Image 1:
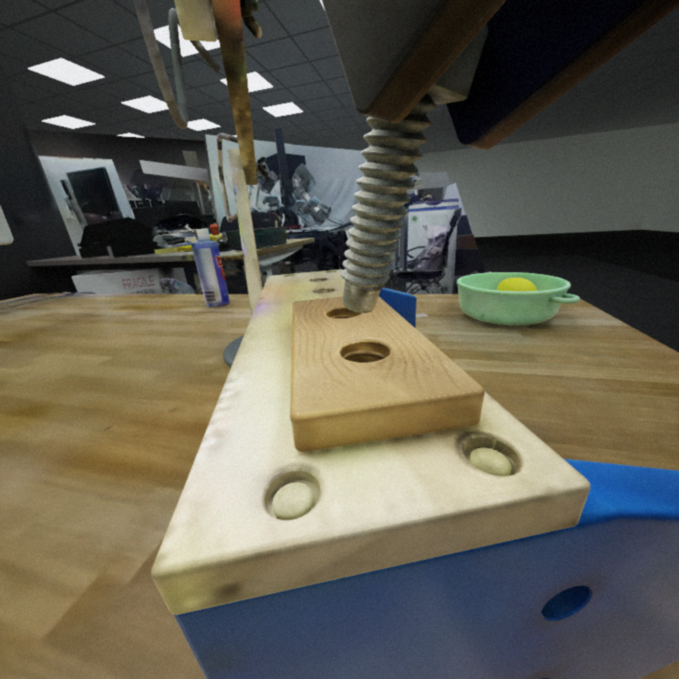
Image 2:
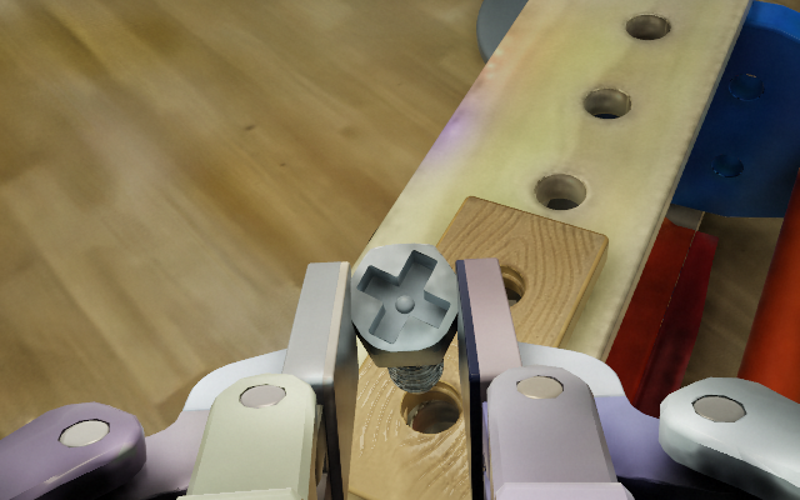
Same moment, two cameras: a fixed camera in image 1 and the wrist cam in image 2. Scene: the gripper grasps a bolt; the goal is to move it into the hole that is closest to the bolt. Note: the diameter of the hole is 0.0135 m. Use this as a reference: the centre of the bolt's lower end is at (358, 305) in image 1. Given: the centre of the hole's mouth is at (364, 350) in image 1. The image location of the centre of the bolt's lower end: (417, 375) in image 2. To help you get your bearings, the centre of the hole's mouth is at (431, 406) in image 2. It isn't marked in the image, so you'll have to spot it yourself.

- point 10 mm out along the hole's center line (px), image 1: (363, 315)
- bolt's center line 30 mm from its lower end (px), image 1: (387, 170)
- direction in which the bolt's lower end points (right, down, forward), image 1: [-0.15, 0.80, 0.58]
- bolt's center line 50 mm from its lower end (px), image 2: (403, 297)
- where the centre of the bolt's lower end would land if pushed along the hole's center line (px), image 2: (423, 407)
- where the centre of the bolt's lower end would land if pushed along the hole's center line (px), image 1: (360, 352)

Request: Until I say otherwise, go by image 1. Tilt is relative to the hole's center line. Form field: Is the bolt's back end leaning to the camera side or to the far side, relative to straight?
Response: The back end leans 13° to the camera side.

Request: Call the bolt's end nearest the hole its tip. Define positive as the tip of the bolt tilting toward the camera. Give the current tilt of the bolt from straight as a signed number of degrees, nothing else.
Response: -13

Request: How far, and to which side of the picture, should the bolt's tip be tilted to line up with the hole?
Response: 13° to the right

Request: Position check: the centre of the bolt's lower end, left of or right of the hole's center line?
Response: left

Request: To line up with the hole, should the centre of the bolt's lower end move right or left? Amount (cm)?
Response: right, 0.13 cm

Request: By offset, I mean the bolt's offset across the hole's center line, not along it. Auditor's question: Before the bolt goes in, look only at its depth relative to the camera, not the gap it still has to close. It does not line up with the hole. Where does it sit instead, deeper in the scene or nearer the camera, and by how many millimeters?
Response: Nearer the camera, 1.3 mm
